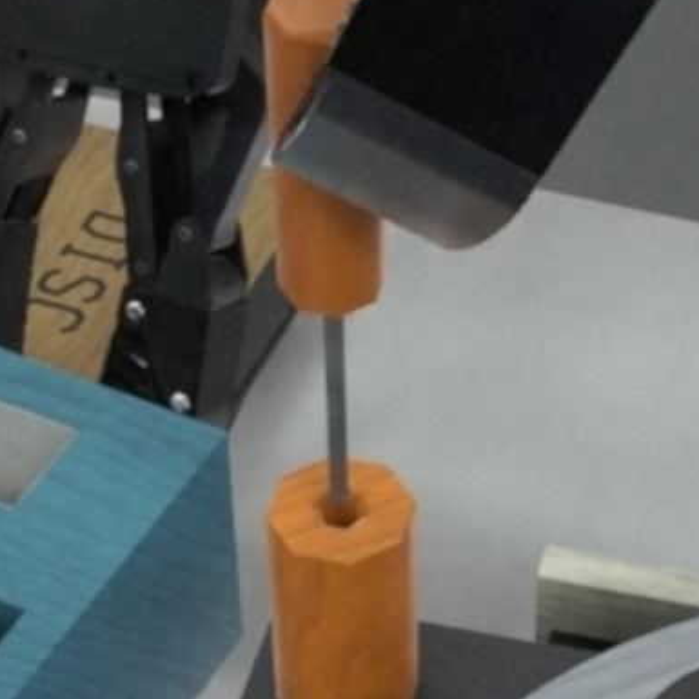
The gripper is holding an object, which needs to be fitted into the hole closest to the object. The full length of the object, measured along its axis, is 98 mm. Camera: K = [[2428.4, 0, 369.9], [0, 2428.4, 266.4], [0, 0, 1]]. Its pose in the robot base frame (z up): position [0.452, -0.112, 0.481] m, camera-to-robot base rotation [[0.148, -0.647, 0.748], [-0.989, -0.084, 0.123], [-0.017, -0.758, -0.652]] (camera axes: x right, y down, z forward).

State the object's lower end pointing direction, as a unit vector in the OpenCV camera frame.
[0.01, 0.69, 0.72]
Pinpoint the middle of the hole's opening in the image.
(340, 507)
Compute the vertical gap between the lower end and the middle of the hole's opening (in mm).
6.9
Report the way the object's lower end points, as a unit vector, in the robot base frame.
[0.09, 0.02, -1.00]
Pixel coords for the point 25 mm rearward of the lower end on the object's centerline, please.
(335, 392)
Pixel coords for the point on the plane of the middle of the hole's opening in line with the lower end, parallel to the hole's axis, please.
(340, 531)
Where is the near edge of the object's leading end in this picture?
(339, 509)
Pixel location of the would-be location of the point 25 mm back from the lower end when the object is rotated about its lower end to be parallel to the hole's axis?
(334, 381)
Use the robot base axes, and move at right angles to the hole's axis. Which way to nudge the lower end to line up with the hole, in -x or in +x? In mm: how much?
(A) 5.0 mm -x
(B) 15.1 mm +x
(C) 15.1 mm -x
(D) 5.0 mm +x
D
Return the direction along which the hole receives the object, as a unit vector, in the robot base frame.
[0.00, 0.00, -1.00]
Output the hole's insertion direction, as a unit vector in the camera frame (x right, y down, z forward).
[0.02, 0.76, 0.65]
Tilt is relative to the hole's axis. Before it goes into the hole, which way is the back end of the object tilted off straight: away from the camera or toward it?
The back end is tilted 5° toward the camera.
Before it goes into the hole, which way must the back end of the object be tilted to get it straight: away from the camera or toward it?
The back end must be tilted 5° away from the camera.
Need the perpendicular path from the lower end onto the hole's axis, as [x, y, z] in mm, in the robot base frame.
[5.0, 0.7, 0.0]
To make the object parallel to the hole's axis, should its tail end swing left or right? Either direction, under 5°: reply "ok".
ok
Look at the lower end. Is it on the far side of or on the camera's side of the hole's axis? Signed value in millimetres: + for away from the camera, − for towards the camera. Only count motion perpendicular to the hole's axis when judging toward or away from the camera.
-5.1
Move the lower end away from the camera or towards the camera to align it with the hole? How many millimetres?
5.1 mm away
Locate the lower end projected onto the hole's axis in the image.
(339, 476)
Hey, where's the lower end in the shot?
(339, 500)
